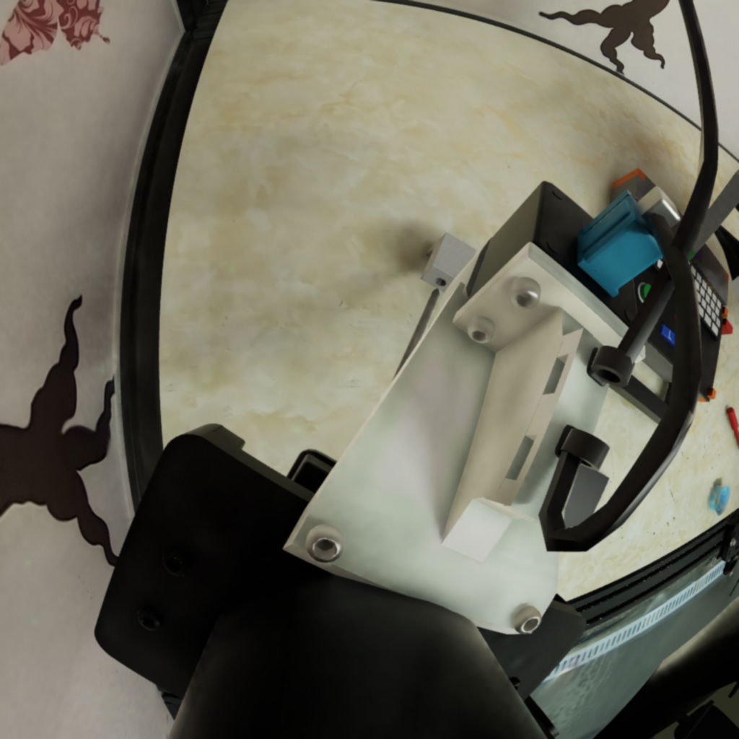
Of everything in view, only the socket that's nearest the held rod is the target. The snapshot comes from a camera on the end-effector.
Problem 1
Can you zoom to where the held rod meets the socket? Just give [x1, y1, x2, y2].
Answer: [400, 260, 500, 360]
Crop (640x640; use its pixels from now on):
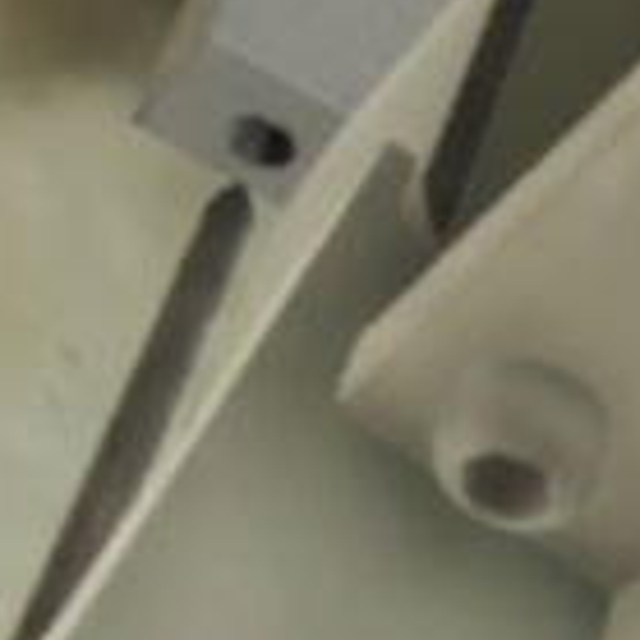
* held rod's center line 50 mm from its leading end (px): (101, 508)
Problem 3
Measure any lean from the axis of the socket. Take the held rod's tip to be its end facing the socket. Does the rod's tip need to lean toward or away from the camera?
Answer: It needs to lean toward the camera.
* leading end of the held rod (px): (240, 189)
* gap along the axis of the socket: 5.0 mm
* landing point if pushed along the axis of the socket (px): (254, 153)
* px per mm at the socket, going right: 9.4
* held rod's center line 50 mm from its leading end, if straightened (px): (79, 586)
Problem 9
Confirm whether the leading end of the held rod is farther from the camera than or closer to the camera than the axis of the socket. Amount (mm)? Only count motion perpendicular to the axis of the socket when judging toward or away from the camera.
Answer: farther, 2.3 mm
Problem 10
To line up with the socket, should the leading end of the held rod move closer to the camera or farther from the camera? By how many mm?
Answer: closer, 2.3 mm
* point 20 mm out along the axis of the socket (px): (198, 288)
